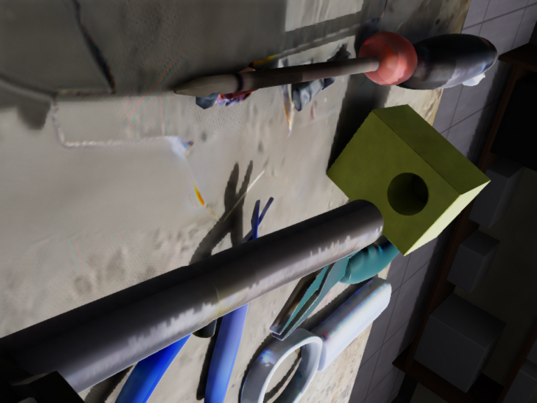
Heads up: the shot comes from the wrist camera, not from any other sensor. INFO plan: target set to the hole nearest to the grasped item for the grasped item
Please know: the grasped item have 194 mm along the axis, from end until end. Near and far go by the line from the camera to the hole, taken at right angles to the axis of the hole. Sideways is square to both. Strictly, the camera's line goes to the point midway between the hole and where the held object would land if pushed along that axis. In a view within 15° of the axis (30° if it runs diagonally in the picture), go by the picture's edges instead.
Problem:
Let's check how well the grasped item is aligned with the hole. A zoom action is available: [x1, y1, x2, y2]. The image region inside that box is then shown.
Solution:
[180, 70, 430, 320]
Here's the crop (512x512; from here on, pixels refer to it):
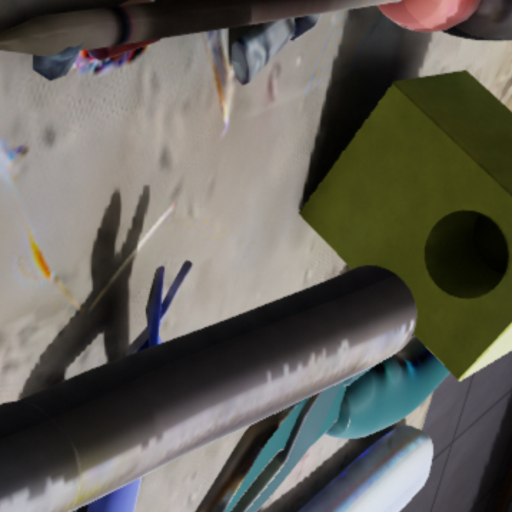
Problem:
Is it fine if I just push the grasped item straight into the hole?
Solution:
Not yet. Move the grasped item 3.2 mm toward the top of the picture and 3.8 mm further from the camera. Then push it straight in.
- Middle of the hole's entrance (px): (465, 254)
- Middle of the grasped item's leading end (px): (374, 310)
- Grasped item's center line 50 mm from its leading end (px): (208, 386)
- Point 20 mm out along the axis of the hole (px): (421, 272)
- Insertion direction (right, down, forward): [0.63, -0.20, 0.75]
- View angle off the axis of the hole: 28°
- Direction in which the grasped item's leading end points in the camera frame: [0.64, -0.21, 0.74]
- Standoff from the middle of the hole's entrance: 47.3 mm
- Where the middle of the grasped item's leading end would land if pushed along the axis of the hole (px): (485, 261)
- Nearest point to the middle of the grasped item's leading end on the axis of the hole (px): (352, 301)
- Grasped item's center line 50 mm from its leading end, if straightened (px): (210, 383)
